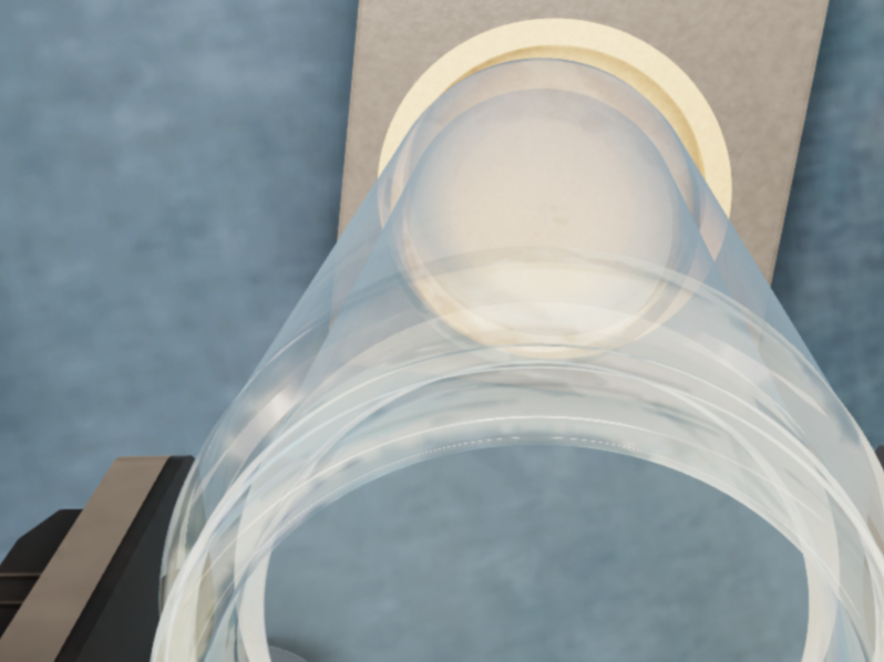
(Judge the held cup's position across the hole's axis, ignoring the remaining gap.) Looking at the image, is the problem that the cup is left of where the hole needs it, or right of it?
It's left of it.
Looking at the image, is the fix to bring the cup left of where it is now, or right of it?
The fix is to bring it right.
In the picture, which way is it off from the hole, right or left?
left
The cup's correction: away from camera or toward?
Toward the camera.
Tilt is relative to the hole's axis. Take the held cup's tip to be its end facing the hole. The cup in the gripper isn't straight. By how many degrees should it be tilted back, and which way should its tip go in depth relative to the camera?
3.9°, tip toward the camera
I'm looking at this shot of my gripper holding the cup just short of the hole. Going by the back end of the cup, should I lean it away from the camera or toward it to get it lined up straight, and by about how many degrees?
Away from the camera, 3.9°
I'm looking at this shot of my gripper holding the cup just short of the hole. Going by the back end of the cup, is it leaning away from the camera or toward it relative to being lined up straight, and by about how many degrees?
Toward the camera, 3.9°
